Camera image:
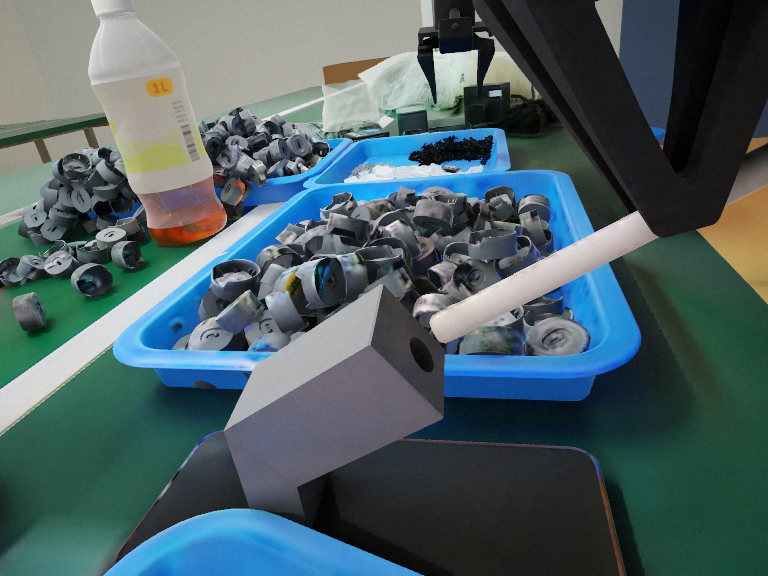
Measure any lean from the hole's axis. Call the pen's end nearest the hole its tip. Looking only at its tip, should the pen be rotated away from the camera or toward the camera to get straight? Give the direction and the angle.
Away from the camera, 12.1°
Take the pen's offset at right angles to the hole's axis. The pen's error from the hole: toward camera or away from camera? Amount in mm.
Away from camera, 5.3 mm.
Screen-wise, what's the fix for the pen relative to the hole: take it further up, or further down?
Take it further down on the screen.
